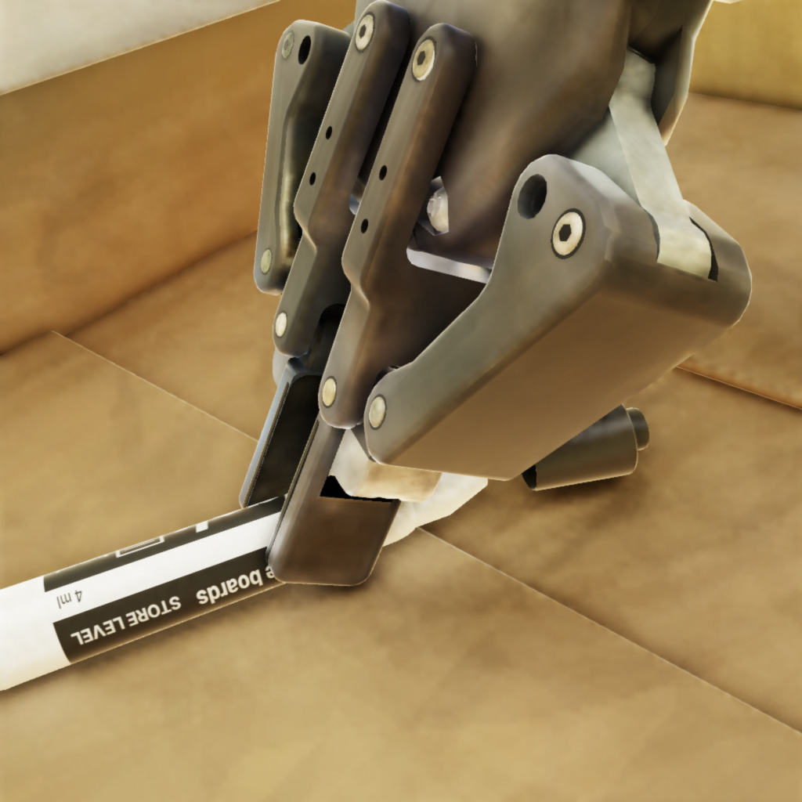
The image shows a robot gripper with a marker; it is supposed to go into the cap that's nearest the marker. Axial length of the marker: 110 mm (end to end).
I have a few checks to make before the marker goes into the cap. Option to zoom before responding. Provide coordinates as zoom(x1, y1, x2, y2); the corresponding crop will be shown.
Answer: zoom(400, 370, 570, 540)
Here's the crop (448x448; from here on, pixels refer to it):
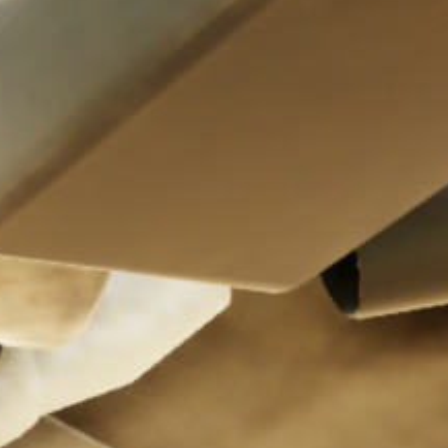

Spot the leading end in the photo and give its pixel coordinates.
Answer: (209, 262)

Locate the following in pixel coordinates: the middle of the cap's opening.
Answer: (330, 231)

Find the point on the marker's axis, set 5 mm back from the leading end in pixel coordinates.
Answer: (155, 281)

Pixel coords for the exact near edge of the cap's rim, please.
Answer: (353, 226)

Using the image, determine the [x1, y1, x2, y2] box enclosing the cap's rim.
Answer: [300, 148, 363, 315]

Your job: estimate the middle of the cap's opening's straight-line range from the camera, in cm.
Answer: 21.5 cm

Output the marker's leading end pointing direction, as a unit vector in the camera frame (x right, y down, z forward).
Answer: [0.92, -0.30, 0.25]

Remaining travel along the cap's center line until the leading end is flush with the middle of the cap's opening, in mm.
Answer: 11 mm

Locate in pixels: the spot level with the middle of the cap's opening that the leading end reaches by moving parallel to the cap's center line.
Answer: (331, 229)

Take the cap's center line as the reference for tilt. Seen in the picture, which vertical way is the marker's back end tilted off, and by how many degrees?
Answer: Down, 5°

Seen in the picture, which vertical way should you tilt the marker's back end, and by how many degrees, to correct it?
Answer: Up, 5°

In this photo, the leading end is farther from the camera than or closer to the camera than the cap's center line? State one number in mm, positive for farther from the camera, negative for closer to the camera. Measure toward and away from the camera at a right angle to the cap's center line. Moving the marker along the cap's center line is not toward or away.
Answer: 0

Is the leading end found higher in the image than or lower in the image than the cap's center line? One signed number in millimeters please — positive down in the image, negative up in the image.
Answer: 0

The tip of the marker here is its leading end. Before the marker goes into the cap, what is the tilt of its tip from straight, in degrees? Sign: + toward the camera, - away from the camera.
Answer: -6°
